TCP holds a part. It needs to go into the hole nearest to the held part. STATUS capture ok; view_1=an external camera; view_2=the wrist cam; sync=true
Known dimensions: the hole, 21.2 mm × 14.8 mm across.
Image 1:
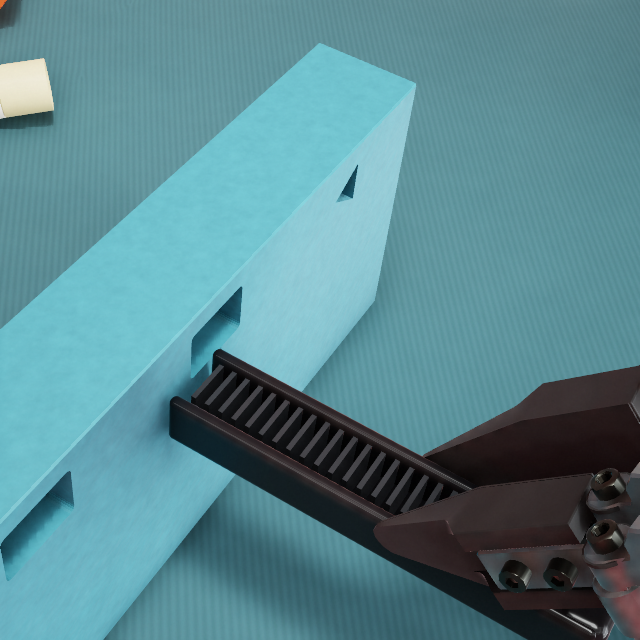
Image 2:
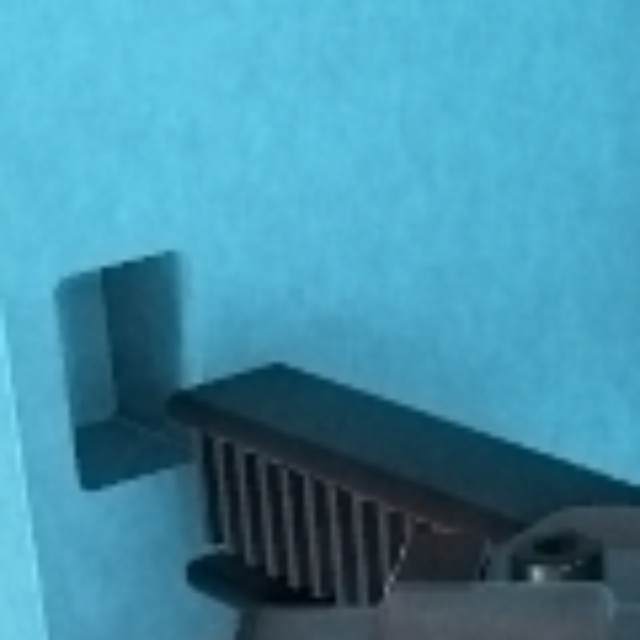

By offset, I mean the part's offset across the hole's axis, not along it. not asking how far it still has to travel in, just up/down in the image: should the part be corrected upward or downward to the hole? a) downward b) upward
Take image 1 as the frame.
b

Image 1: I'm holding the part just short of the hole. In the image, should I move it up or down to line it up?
up
